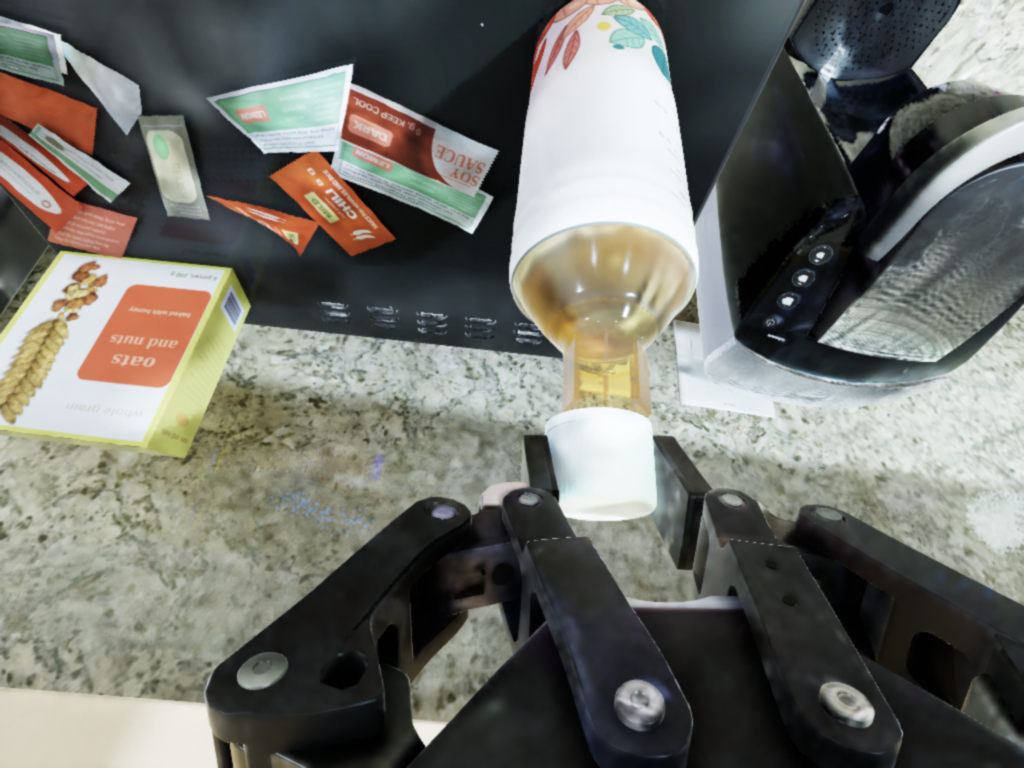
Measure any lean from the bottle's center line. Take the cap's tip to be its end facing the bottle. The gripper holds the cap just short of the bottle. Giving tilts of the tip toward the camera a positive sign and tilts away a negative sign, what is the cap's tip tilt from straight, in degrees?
+5°
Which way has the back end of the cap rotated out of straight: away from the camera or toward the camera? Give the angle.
Away from the camera, 5°
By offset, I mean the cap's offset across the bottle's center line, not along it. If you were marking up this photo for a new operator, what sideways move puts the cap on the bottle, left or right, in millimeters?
Right, 3 mm
